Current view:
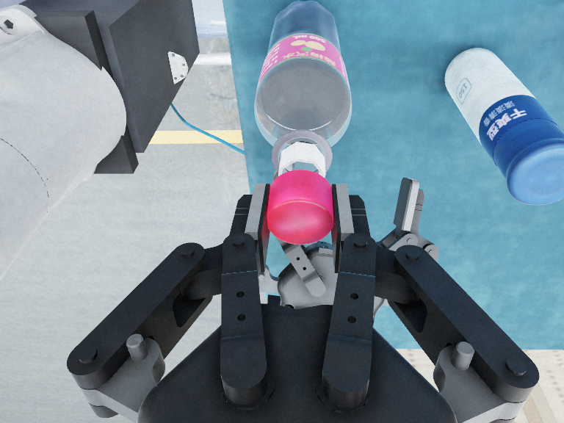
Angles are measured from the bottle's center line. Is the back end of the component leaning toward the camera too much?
No
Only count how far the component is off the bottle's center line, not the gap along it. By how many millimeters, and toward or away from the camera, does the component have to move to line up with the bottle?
2.3 mm away from the camera.
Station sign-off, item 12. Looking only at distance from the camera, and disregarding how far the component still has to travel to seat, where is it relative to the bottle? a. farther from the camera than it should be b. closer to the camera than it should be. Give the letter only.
b
